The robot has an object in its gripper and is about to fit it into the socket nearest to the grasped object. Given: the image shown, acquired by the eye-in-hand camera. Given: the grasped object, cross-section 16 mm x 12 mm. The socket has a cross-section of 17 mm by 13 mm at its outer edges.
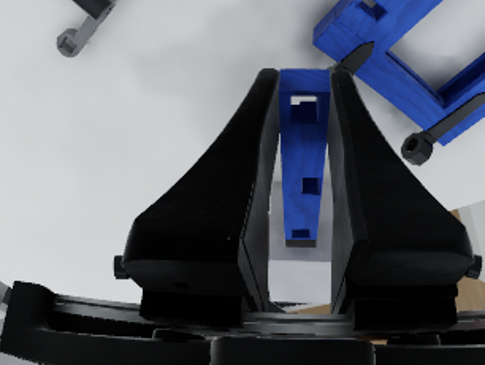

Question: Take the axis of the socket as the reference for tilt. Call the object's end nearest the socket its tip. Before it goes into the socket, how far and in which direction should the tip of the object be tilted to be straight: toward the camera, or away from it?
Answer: 5.9° toward the camera
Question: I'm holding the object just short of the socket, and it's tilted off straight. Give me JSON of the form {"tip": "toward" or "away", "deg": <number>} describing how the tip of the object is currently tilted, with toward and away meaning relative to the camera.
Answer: {"tip": "away", "deg": 5.9}
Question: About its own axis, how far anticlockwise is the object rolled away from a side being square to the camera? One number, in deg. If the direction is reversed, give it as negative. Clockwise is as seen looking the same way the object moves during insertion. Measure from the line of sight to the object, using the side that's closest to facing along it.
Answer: 2.3
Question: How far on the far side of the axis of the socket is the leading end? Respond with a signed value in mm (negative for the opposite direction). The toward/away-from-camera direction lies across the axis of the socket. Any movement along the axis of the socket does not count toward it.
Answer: -0.6
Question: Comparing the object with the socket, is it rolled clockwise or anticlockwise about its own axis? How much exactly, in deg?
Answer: Anticlockwise, 2.9°
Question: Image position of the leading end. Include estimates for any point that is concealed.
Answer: (300, 229)
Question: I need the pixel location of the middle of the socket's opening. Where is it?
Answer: (300, 236)
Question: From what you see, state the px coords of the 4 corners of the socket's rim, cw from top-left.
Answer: (284, 226), (316, 227), (316, 247), (283, 246)
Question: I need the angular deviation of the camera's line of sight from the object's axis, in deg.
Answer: 30.0°
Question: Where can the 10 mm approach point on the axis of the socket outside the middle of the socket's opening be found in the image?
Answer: (300, 225)
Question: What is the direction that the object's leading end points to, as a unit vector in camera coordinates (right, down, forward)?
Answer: [-0.04, 0.53, 0.85]
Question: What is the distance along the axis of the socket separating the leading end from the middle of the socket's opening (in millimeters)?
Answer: 7.4 mm
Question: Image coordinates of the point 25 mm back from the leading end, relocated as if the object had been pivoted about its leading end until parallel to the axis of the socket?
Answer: (301, 196)
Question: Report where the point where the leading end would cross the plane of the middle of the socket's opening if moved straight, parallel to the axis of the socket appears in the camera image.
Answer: (300, 237)
